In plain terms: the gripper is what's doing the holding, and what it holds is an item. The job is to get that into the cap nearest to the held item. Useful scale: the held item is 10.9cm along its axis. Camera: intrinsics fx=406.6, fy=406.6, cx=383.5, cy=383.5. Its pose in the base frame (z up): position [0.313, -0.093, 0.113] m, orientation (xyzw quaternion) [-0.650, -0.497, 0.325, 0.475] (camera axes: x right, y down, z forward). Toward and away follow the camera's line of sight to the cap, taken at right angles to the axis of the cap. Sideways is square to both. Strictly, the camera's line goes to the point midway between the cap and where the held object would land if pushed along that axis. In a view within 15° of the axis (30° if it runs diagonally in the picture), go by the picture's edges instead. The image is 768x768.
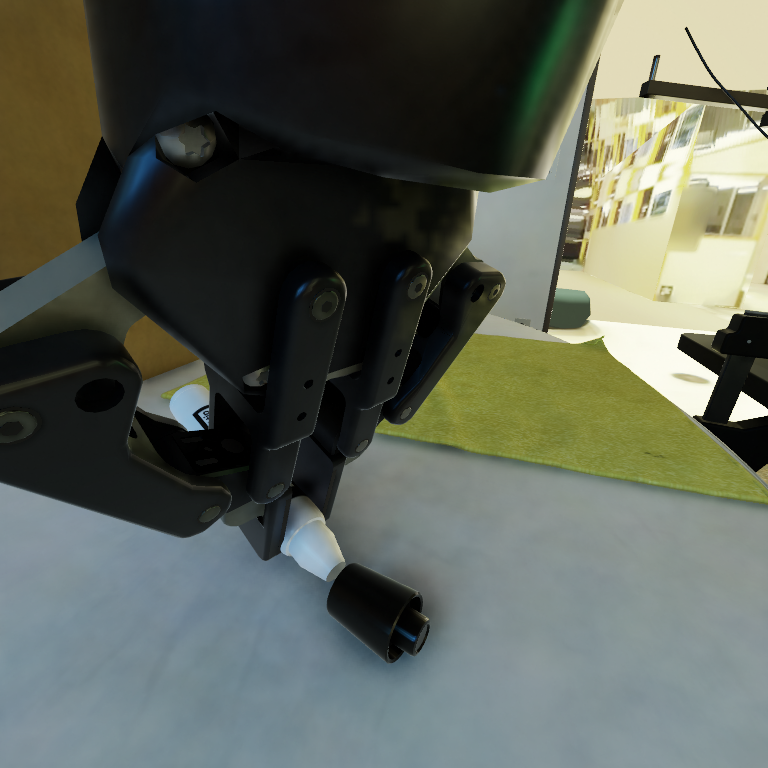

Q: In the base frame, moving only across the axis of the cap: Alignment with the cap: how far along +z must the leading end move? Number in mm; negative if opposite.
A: -1.2
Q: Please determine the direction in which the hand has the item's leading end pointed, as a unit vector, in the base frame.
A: [0.85, 0.47, -0.24]
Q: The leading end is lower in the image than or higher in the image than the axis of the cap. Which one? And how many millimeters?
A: higher, 2.8 mm
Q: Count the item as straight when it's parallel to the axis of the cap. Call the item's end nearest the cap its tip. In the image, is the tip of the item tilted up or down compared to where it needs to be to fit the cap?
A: down
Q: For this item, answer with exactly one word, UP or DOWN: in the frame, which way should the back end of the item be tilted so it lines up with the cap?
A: DOWN
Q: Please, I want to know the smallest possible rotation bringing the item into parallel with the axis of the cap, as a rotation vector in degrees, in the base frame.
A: [9, -11, 9]
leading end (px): (336, 571)
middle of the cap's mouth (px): (344, 588)
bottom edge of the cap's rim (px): (331, 611)
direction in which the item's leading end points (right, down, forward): [0.69, 0.49, -0.54]
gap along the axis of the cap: 5.5 mm
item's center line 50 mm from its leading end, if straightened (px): (237, 510)
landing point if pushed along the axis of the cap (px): (349, 579)
